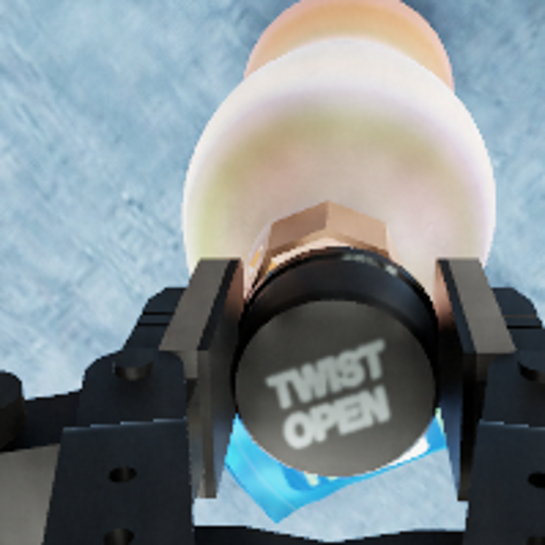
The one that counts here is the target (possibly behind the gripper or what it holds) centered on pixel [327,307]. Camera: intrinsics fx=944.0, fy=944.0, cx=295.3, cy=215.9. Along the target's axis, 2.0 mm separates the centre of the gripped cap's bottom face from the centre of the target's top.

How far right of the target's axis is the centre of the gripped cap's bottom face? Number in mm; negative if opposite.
+2
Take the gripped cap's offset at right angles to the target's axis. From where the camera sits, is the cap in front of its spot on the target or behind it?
behind
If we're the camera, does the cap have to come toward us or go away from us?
toward us
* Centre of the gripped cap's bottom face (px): (338, 340)
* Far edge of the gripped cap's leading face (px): (335, 428)
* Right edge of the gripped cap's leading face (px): (440, 344)
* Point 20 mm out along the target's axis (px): (324, 366)
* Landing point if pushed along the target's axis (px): (339, 334)
